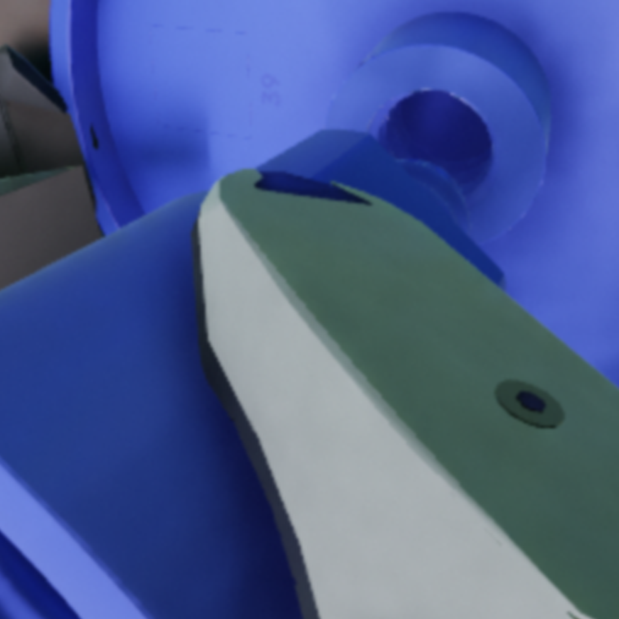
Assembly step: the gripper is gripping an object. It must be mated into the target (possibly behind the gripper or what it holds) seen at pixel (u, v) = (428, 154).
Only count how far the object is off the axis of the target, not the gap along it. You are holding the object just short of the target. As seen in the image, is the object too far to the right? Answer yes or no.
Yes
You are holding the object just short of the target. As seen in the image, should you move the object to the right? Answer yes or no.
No
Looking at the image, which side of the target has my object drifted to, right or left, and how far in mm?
Right, 2.0 mm
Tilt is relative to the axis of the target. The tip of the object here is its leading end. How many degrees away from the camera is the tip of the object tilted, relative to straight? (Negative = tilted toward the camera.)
1.8°
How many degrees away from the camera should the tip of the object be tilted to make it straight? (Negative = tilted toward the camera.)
-1.8°
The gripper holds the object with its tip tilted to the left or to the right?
The tip is tilted to the right.
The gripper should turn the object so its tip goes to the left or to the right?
So the tip goes to the left.
